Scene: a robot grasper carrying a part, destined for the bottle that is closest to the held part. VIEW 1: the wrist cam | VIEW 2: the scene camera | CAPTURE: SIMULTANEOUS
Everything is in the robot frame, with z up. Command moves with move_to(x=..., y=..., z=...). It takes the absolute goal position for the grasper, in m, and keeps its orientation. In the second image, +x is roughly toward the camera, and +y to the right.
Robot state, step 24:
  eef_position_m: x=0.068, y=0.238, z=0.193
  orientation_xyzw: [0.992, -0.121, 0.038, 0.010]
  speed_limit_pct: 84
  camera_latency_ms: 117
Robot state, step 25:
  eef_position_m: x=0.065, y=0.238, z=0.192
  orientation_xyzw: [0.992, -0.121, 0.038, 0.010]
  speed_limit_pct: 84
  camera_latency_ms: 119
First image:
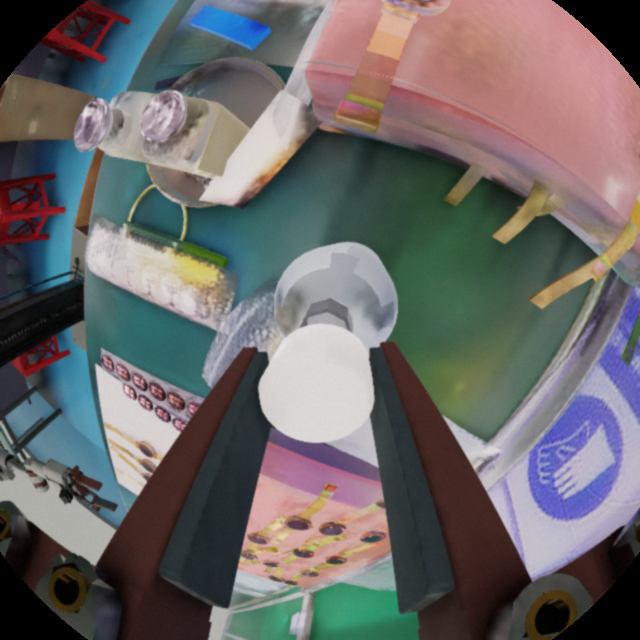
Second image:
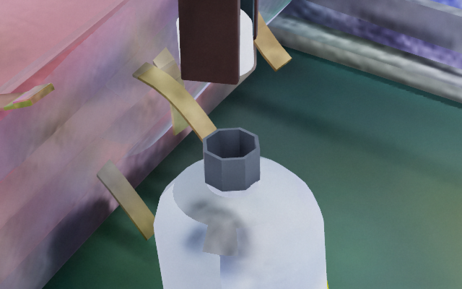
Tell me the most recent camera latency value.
119 ms

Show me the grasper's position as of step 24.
x=0.068, y=0.238, z=0.193

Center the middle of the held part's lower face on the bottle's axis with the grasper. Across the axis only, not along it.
move_to(x=0.069, y=0.242, z=0.192)
